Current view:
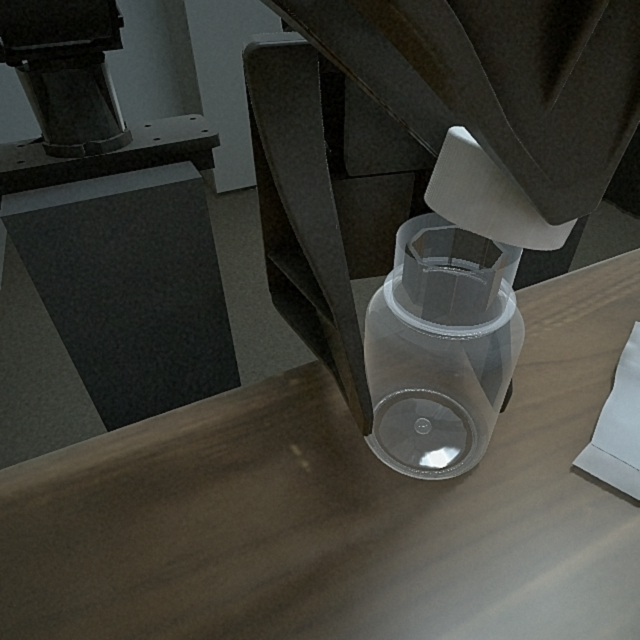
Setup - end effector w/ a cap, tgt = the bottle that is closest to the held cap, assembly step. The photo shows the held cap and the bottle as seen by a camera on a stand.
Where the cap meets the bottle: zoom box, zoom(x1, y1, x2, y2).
zoom(350, 110, 600, 360)
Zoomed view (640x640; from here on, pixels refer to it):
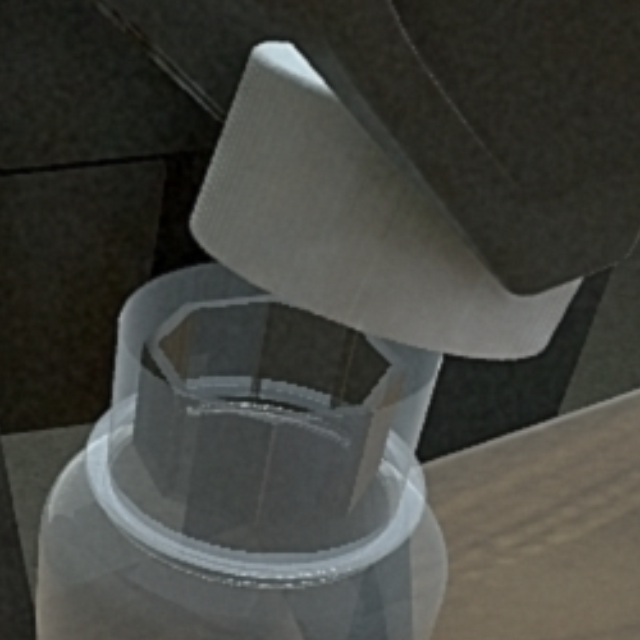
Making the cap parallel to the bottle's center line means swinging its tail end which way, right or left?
left
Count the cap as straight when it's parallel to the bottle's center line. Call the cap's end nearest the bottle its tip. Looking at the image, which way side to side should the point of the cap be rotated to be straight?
Right
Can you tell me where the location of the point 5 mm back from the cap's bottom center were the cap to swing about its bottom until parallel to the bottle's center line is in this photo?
(374, 230)
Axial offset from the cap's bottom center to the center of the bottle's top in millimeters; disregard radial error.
6 mm
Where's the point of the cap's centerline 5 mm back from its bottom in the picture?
(384, 229)
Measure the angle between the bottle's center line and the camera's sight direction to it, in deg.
60.2°
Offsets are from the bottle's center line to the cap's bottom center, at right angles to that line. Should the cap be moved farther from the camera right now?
No
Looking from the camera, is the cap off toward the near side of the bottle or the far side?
Far side
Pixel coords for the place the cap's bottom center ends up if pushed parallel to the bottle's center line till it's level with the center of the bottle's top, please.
(350, 331)
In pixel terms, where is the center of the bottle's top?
(272, 353)
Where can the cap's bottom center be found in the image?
(363, 276)
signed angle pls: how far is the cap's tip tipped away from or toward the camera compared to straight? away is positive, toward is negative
-11.2°
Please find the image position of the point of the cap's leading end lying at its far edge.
(362, 232)
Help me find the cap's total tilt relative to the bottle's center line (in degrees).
15.7°
